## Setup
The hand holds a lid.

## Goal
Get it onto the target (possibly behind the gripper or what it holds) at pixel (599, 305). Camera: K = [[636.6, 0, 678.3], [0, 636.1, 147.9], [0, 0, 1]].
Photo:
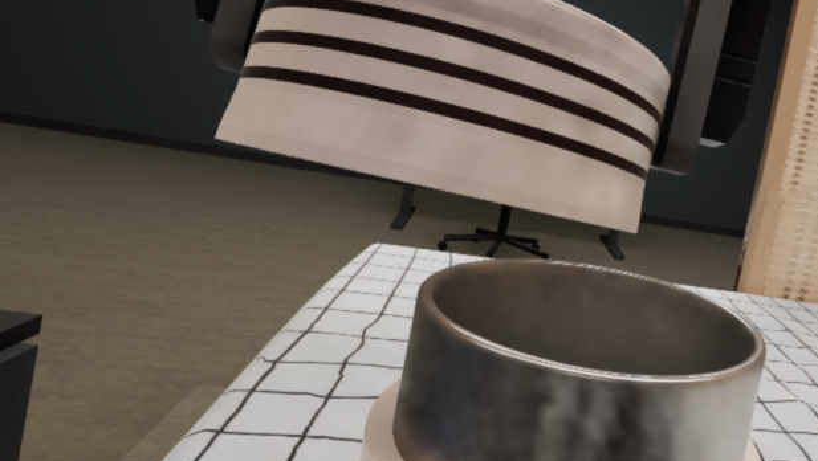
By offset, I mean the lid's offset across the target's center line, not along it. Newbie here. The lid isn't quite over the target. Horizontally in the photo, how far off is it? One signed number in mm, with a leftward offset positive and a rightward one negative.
+27.2 mm
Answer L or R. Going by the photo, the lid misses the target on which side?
L
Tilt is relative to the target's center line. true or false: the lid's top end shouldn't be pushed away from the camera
true
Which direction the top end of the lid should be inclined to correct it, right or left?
It should be inclined to the left.
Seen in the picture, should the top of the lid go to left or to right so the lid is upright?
left
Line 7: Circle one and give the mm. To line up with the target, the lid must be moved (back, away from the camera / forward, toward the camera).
Forward, toward the camera, 6.4 mm
